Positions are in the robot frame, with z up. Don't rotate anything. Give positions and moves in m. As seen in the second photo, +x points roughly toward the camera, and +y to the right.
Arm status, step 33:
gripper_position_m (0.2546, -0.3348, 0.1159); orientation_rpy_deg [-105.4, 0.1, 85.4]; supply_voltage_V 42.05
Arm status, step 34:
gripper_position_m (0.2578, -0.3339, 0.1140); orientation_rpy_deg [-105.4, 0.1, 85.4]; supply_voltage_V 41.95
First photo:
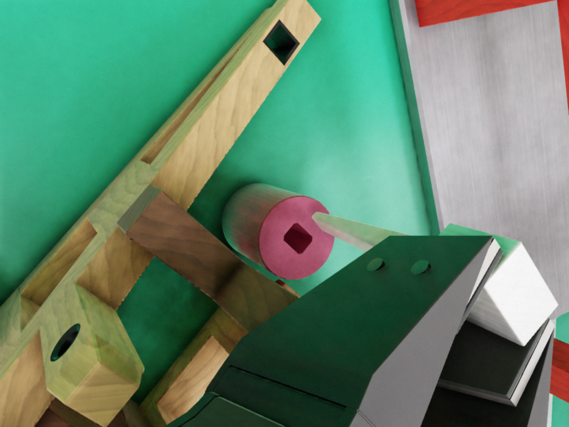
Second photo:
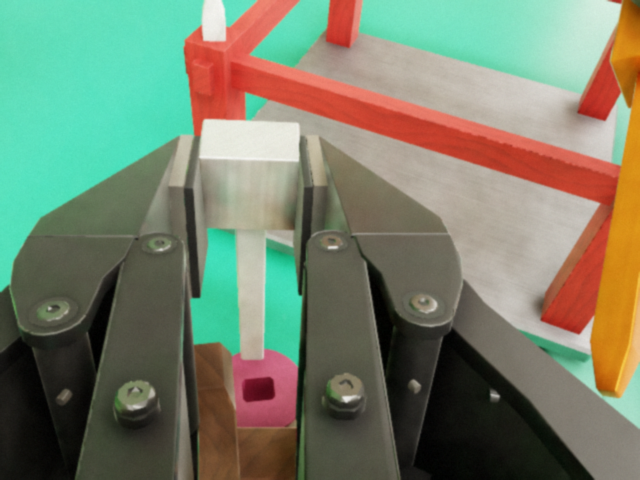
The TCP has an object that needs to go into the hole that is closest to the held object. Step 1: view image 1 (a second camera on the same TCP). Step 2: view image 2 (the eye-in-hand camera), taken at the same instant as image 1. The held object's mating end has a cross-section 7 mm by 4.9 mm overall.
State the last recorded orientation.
[-105.4, 0.1, 85.4]
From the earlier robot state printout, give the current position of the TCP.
(0.2578, -0.3339, 0.1140)
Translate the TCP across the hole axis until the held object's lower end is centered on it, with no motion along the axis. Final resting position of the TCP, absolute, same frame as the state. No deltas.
(0.2662, -0.3327, 0.1140)
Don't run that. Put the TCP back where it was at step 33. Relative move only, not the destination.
(-0.0032, -0.0009, 0.0019)
